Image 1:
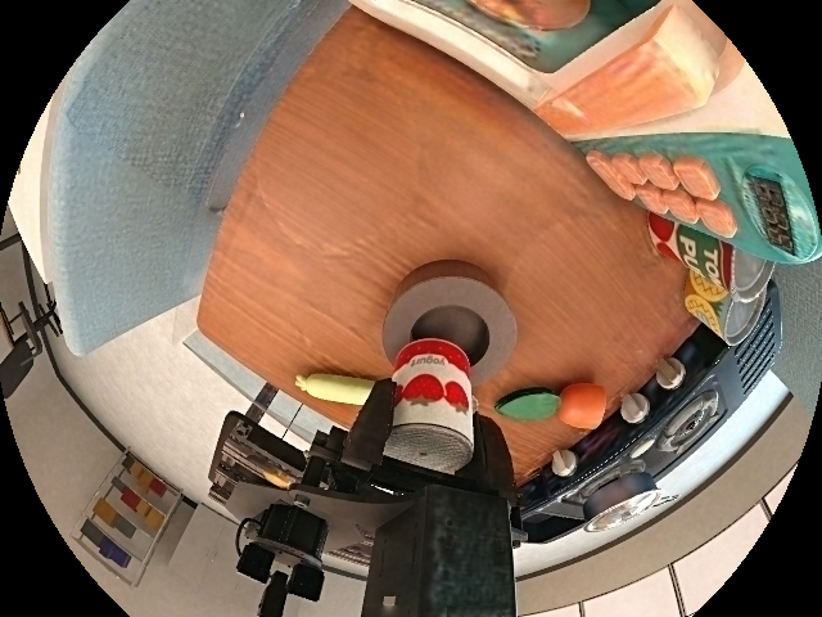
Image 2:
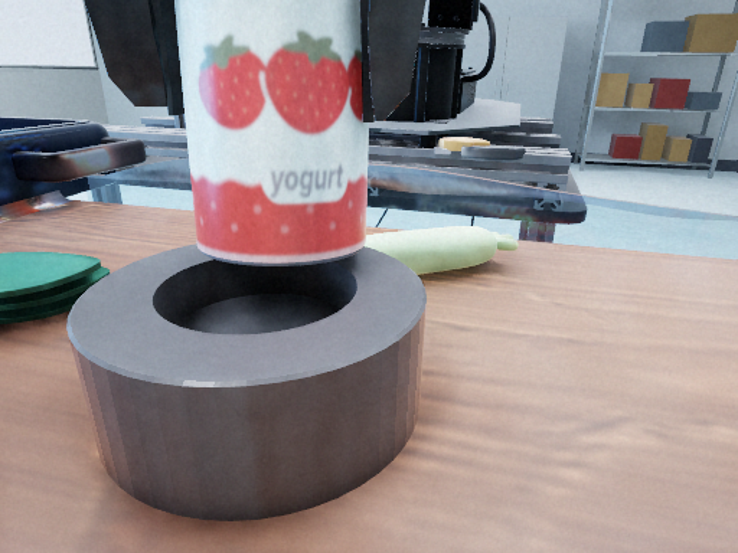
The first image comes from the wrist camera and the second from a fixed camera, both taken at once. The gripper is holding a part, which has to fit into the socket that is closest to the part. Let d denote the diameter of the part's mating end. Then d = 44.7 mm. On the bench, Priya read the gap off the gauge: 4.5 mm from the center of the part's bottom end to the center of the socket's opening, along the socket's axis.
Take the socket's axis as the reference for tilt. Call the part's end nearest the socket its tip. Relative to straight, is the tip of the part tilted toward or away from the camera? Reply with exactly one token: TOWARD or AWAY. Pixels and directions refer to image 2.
TOWARD

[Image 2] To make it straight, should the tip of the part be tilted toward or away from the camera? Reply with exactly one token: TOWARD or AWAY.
AWAY

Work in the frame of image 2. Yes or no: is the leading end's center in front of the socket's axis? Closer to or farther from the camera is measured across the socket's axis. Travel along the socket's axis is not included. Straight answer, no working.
no

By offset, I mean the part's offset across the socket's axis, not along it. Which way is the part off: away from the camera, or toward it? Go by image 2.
away

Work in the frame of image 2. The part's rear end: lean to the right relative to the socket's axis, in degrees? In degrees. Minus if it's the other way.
1

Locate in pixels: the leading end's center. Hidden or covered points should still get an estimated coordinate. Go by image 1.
(432, 366)

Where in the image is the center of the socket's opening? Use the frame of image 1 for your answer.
(449, 341)

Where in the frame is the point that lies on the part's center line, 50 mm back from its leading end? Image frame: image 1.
(425, 435)

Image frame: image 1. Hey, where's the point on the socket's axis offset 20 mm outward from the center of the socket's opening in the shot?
(451, 362)

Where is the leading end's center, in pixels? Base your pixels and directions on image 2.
(284, 244)

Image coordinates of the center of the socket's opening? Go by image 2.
(258, 286)

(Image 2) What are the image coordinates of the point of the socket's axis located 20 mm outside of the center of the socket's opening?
(252, 205)

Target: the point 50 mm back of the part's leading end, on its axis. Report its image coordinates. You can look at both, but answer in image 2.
(277, 42)

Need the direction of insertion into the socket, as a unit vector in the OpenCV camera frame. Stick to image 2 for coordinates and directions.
[-0.01, 0.92, 0.39]

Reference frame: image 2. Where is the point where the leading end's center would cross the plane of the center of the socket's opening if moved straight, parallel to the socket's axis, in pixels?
(284, 259)

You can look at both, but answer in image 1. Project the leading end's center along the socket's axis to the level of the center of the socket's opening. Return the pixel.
(432, 362)

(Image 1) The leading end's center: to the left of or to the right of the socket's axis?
left

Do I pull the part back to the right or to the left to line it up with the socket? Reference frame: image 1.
right

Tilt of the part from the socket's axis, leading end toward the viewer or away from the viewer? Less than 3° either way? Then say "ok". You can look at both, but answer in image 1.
toward
